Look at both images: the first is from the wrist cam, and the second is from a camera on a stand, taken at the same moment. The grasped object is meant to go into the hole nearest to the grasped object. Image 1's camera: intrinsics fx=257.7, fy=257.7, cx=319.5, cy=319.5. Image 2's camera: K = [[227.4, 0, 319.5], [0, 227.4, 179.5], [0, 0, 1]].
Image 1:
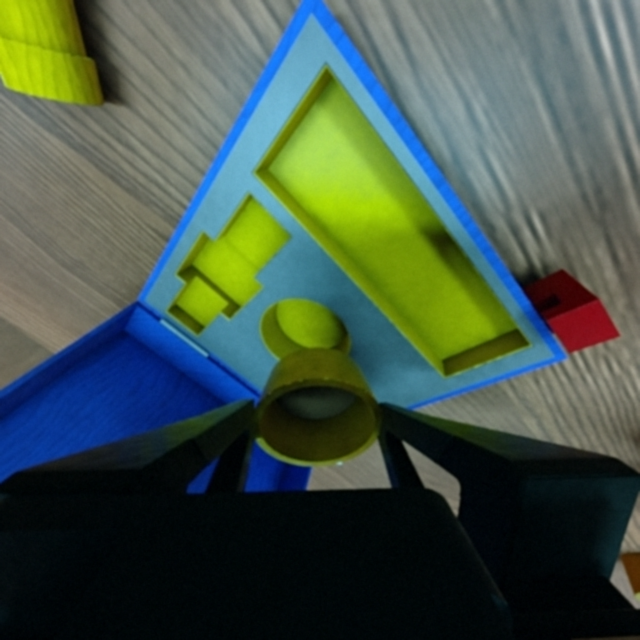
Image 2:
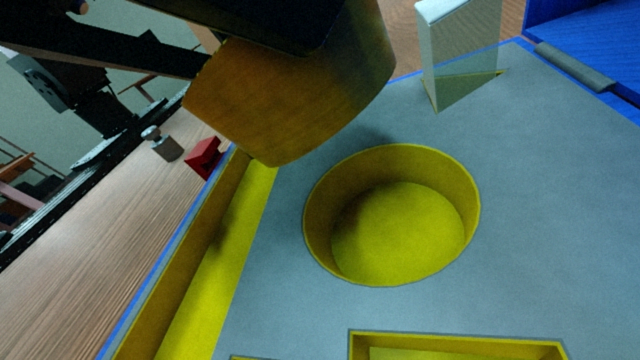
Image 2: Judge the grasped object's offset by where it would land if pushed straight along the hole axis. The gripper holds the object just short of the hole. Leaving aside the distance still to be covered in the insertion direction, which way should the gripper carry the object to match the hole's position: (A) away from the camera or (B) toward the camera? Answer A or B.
B
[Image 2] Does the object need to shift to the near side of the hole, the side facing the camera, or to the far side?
near
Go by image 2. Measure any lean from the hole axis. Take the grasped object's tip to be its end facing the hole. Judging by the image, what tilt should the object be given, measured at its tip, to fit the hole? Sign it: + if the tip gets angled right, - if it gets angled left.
-12.7°
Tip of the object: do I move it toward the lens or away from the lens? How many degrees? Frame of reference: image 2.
Away from the lens, 11.1°
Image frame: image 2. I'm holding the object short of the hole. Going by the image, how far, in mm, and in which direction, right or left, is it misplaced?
5 mm, left
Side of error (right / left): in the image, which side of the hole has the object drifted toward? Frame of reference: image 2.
Left
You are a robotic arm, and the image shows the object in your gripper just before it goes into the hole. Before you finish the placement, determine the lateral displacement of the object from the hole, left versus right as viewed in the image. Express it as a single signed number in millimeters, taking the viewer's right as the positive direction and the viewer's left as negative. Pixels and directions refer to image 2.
-5 mm
